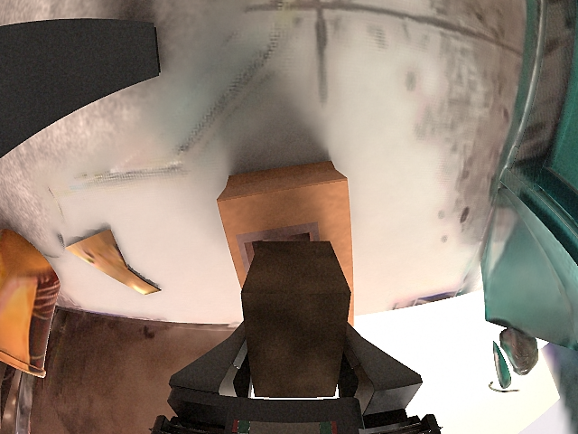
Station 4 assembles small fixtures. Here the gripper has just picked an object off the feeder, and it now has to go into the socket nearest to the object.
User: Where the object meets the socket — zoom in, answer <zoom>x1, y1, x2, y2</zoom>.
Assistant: <zoom>180, 170, 420, 410</zoom>
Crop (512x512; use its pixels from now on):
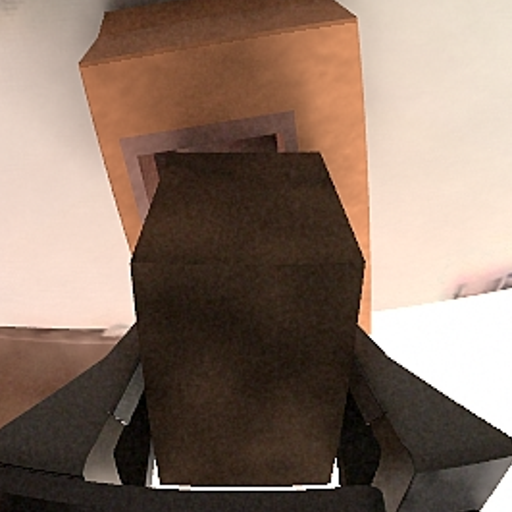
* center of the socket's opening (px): (227, 240)
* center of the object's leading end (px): (244, 256)
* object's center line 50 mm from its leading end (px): (245, 346)
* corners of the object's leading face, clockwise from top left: (169, 151), (320, 151), (307, 341), (180, 341)
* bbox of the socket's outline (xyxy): [136, 132, 303, 325]
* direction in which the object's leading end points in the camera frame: [0.01, -0.24, 0.97]
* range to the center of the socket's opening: 20.3 cm
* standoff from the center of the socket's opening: 10 mm
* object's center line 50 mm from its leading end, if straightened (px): (257, 360)
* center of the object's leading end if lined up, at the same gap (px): (229, 256)
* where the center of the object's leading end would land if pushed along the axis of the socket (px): (242, 240)
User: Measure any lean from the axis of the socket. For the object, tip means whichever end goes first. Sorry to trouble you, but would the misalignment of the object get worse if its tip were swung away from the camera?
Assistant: Yes
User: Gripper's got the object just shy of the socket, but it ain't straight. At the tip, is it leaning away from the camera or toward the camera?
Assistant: Away
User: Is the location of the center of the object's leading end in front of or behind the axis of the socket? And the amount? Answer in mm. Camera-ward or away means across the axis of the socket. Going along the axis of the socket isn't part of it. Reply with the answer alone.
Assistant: behind, 1 mm
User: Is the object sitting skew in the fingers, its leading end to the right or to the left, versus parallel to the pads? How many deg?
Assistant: 0 degrees
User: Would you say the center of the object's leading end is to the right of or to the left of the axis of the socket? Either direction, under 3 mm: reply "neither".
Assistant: right
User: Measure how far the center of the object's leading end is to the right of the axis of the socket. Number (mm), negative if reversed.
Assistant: 6
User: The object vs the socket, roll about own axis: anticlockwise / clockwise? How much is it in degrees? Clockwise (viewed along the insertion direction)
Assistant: clockwise, 9 degrees
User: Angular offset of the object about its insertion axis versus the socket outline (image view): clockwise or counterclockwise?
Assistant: clockwise
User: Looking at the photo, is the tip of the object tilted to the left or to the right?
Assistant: To the right.
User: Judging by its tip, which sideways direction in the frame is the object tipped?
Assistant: Right
